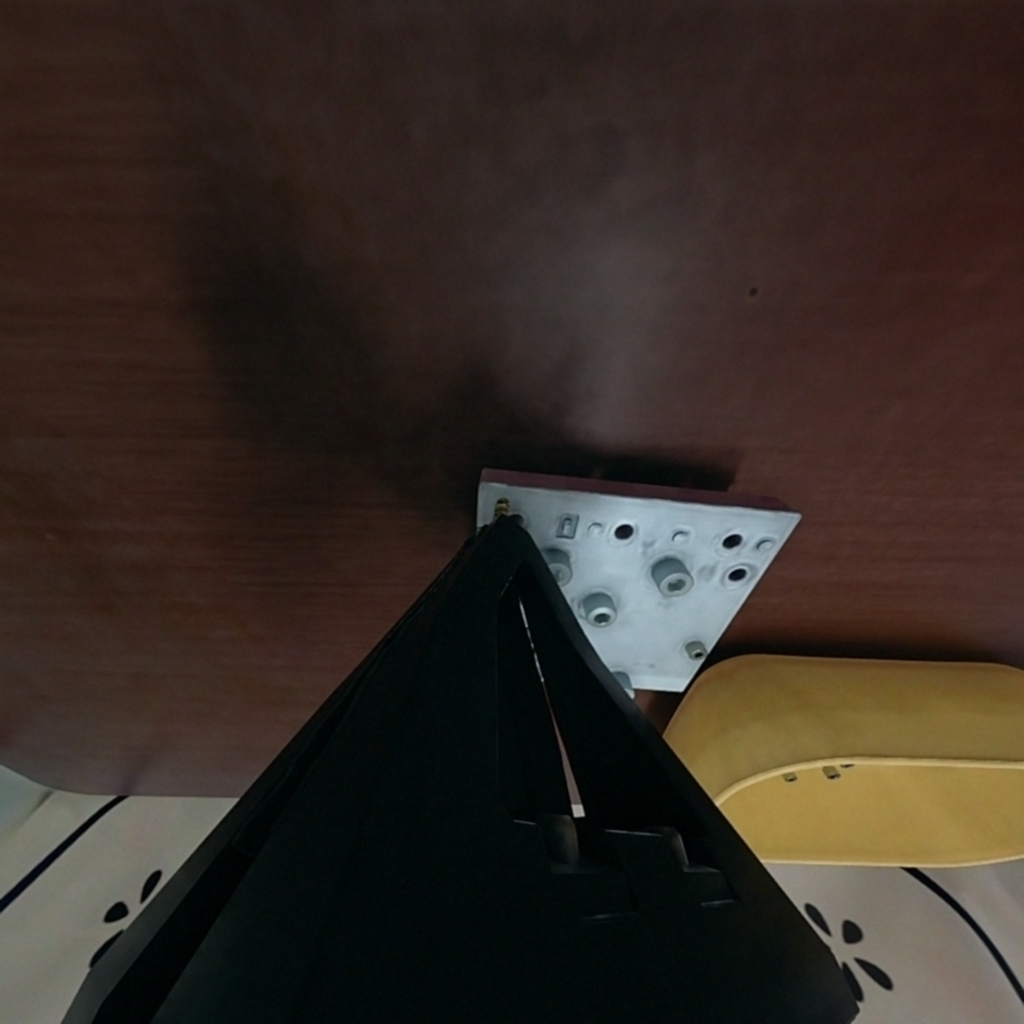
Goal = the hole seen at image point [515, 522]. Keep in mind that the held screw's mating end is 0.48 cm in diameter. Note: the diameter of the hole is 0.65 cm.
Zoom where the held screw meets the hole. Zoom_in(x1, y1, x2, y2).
zoom_in(440, 460, 540, 560)
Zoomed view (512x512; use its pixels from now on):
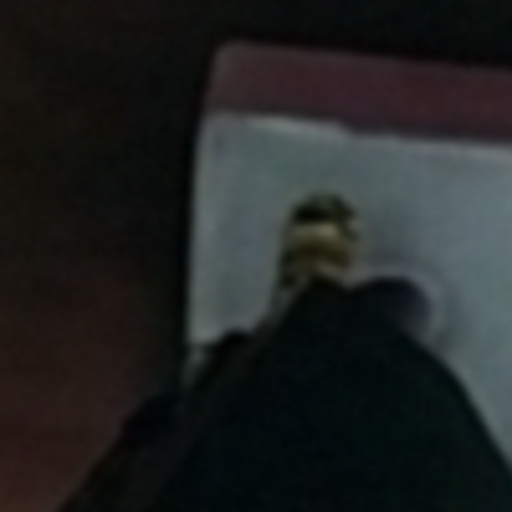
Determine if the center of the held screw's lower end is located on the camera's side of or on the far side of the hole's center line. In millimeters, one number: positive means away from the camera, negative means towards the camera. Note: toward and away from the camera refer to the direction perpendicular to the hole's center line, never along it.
-8.5
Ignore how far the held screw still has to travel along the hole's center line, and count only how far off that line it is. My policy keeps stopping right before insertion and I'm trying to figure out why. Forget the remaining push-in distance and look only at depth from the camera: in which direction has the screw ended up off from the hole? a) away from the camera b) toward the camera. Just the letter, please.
b
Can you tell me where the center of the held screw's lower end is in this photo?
(322, 215)
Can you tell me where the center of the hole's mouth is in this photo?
(386, 318)
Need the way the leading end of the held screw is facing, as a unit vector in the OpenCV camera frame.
[0.06, -0.59, 0.80]
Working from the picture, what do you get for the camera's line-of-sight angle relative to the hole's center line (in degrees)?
33
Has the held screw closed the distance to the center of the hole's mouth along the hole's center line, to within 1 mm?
Yes
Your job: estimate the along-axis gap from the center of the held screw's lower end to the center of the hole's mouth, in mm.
0.8
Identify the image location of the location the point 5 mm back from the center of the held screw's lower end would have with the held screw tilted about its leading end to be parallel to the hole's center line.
(320, 254)
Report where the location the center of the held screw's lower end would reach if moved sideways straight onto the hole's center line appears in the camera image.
(386, 325)
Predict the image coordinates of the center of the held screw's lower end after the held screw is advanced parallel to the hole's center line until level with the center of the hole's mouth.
(323, 209)
